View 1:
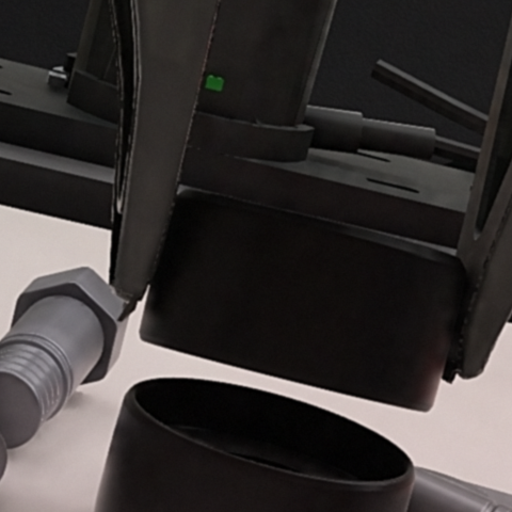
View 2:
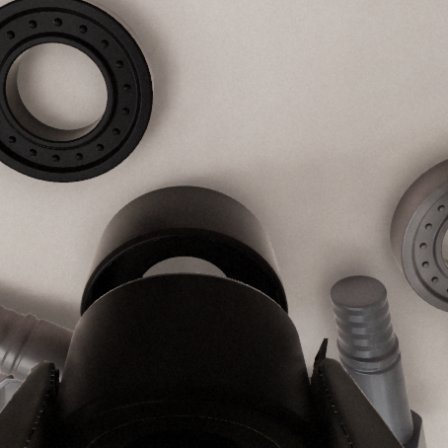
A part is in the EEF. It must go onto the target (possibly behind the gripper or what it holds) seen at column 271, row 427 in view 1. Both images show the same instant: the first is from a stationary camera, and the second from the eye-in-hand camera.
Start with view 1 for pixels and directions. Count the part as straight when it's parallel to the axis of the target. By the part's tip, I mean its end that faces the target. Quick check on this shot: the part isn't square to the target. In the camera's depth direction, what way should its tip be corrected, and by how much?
Away from the camera, 12°
